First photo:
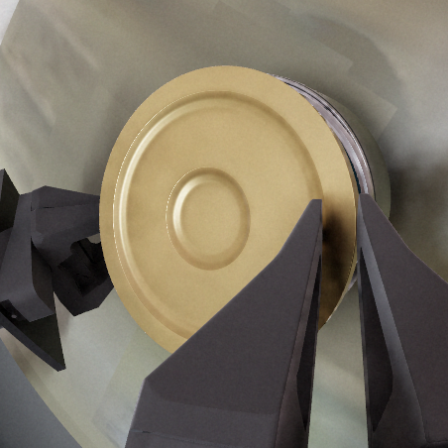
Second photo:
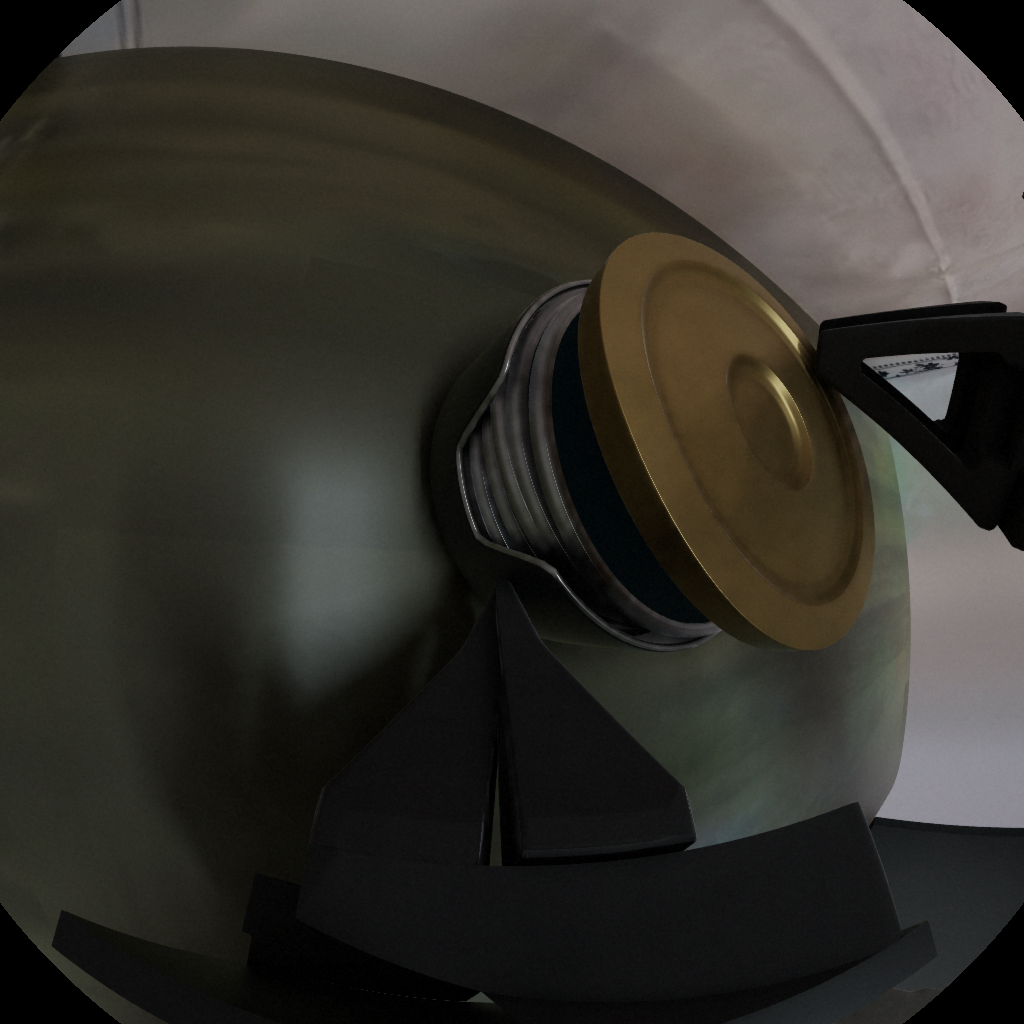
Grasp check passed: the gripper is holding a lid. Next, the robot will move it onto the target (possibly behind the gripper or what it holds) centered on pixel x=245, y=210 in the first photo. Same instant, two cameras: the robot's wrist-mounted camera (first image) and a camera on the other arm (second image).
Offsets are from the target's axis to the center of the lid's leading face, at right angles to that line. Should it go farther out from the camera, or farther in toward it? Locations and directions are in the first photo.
Farther in toward the camera, 1.3 mm.
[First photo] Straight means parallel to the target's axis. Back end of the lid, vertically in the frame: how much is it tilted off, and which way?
7.6°, up
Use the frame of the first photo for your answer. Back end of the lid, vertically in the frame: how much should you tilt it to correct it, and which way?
7.6°, down
